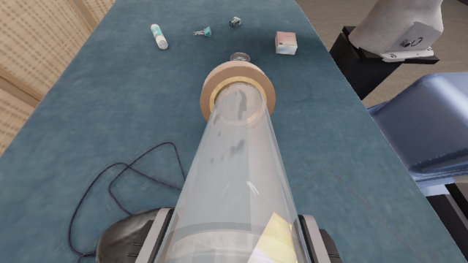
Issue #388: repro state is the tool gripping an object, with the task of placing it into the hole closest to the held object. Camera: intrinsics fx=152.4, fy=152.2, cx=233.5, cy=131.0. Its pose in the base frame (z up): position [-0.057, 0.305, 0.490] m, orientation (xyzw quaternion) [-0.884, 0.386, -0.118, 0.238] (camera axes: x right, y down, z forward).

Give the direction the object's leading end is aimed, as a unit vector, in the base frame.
[0.71, 0.57, -0.41]
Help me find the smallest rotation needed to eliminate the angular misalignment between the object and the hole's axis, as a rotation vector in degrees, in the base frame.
[3, 2, 7]
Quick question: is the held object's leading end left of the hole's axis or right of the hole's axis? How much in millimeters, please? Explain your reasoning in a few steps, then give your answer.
Leading end at [240, 106], hole at [238, 105]
Gap along the axis ≈ 13.3 mm
Pushed straight in, it lands at [239, 102]
Its miss has a component of 1.7 px right
Scale that way ≈ 0.7 px/mm
Offset = 1.7 / 0.7 = 2.4 mm
Answer: 2.4 mm right
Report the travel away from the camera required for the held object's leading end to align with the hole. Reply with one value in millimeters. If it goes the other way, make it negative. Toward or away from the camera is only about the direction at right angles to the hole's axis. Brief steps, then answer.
Leading end at [240, 106], hole at [238, 105]
Gap along the axis ≈ 13.3 mm
Pushed straight in, it lands at [239, 102]
Its miss has a component of 2.4 px closer to the camera
Scale that way ≈ 0.64 px/mm
Offset = 2.4 / 0.64 = 3.8 mm
Answer: +3.8
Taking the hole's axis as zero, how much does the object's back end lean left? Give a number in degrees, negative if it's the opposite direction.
+7
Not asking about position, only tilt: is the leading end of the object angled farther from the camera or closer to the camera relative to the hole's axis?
farther
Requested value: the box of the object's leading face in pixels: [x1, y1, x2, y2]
[216, 82, 265, 127]
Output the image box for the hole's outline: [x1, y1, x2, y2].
[213, 81, 262, 125]
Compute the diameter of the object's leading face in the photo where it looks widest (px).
49
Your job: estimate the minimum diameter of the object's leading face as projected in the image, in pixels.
45
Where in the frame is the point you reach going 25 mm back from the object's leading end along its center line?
[240, 115]
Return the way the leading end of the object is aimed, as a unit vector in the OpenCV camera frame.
[0.05, -0.57, 0.82]
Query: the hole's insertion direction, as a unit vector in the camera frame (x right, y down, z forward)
[-0.07, -0.58, 0.81]
